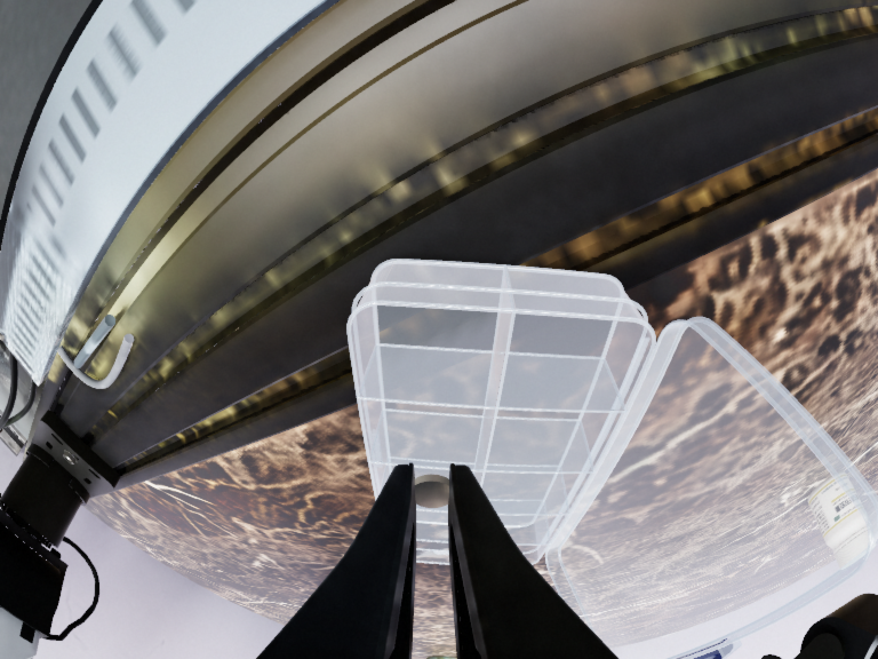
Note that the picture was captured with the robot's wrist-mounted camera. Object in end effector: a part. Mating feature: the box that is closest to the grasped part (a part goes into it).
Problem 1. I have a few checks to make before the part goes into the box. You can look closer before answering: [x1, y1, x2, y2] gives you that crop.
[360, 320, 580, 540]
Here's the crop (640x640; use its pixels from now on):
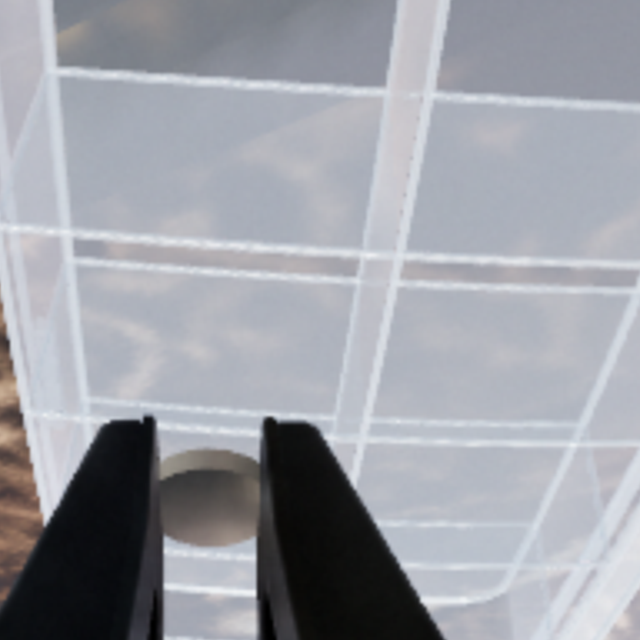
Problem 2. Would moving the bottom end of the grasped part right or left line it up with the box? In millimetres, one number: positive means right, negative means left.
-1.5
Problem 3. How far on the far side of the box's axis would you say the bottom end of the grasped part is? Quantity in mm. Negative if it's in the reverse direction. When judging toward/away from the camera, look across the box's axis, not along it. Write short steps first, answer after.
Leading end at (210, 479), box at (192, 497)
Gap along the axis ≈ 2.1 mm
Pushed straight in, it lands at (212, 461)
Its miss has a component of 37.0 px closer to the camera
Scale that way ≈ 5.31 px/mm
Offset = 37.0 / 5.31 = 7.0 mm
Final answer: -7.0
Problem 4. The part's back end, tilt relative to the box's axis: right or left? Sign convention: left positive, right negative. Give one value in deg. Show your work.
Leading end at (210, 479)
10 mm back along its center line: (208, 565)
If it were straight, that would be at (200, 572)
The difference has a component of 6.5 px right
At about 11.46 px/mm, that's 6.5 / 11.46 = 0.6 mm
Its back end leans asin(0.6 / 10) = 3° that way, so its leading end points left
Final answer: -3
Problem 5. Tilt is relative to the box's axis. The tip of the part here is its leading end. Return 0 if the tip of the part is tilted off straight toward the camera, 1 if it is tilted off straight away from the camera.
1
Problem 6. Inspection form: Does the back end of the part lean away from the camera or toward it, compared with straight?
The back end leans 8° toward the camera.
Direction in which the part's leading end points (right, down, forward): [0.00, -0.46, 0.89]
